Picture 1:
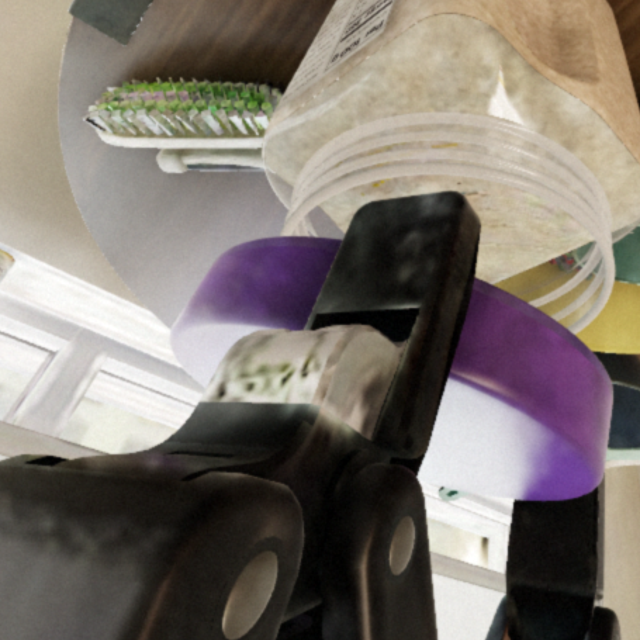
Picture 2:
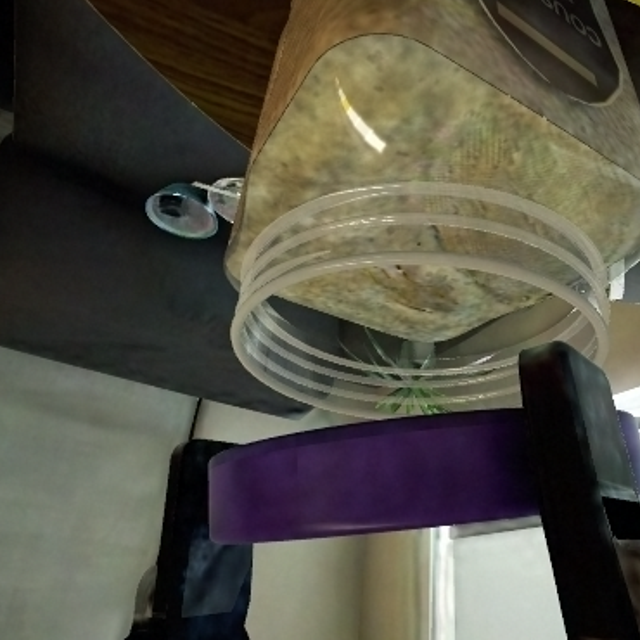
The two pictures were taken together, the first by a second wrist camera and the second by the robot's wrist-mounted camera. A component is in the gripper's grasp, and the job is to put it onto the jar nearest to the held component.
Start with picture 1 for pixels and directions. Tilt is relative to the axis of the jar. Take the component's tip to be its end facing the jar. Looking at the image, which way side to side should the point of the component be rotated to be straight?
Left
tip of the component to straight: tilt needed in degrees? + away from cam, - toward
+6.3°
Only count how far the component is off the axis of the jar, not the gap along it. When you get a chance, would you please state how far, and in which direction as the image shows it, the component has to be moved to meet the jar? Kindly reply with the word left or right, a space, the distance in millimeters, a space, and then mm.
right 8 mm
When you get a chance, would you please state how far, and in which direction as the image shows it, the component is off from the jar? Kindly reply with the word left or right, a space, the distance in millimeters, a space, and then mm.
left 8 mm
